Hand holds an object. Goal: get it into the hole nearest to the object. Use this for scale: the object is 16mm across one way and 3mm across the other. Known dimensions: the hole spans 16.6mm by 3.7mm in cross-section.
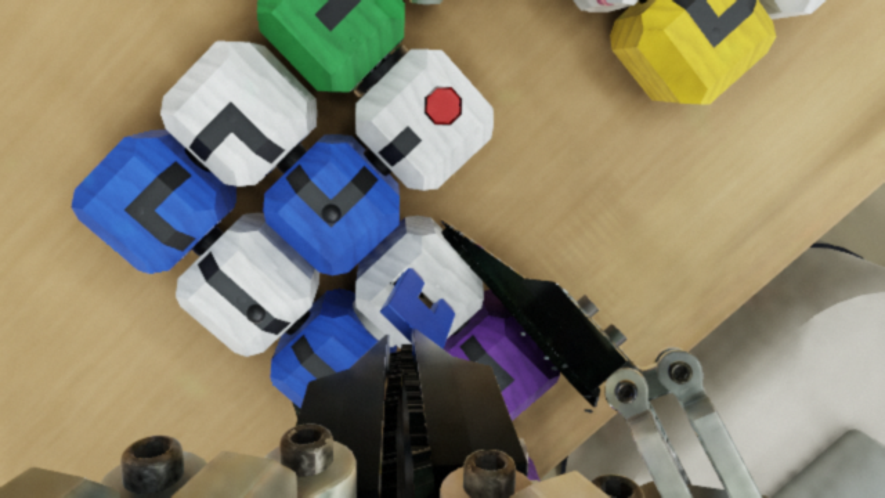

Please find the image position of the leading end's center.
[431, 289]
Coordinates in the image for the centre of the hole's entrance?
[420, 301]
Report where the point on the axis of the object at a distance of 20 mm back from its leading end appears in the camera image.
[412, 329]
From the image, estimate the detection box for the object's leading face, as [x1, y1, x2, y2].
[406, 264, 455, 312]
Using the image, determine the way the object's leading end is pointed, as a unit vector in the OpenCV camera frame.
[0.18, -0.37, 0.91]
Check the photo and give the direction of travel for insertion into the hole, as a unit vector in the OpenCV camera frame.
[-0.08, -0.27, 0.96]
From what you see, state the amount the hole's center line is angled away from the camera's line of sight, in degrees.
20.7 degrees
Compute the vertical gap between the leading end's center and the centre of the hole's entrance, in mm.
8 mm
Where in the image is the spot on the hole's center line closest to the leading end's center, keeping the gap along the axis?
[422, 313]
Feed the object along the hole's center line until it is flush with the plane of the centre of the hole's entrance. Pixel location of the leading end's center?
[429, 278]
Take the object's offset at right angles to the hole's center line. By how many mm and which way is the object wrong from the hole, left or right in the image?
3 mm right
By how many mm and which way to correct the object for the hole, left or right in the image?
3 mm left
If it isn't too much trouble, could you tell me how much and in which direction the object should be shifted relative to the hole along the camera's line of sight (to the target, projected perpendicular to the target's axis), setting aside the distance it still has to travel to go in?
6 mm away from the camera
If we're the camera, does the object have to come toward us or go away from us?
away from us
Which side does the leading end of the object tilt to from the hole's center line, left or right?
right
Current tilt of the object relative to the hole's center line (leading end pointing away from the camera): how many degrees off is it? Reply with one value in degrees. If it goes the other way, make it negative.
-4.3
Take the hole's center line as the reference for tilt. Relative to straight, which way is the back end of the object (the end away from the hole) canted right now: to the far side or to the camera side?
Far side
